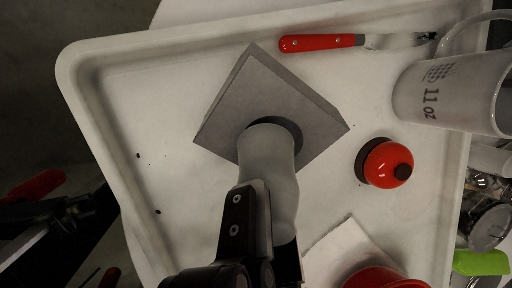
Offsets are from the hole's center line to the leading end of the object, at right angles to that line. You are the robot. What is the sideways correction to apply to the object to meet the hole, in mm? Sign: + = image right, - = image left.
+5.1 mm

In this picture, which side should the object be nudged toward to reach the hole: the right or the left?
It should be nudged toward the right.

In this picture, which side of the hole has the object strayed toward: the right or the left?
It has strayed toward the left.

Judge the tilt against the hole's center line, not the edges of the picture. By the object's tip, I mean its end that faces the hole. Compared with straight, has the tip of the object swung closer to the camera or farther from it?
closer

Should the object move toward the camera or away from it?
toward
